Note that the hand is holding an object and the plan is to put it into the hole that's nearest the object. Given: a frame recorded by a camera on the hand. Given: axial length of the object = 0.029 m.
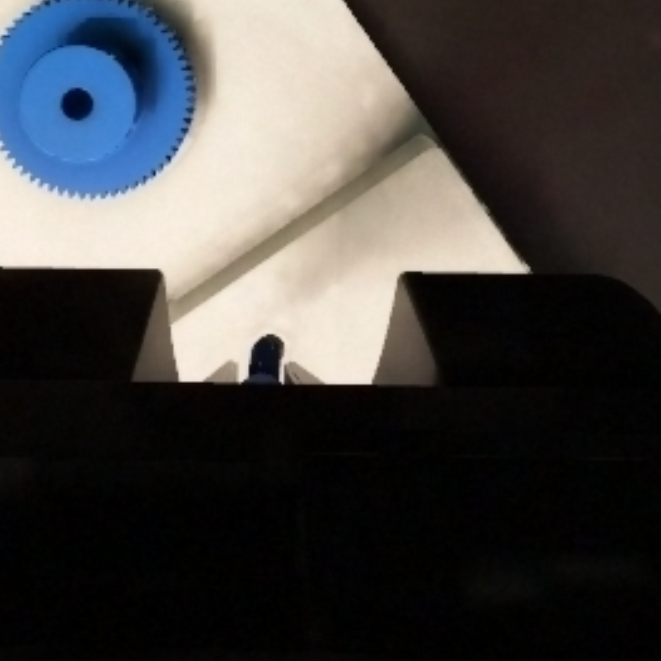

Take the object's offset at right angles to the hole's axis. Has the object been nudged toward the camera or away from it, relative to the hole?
Toward it
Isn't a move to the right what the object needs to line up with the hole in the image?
Yes
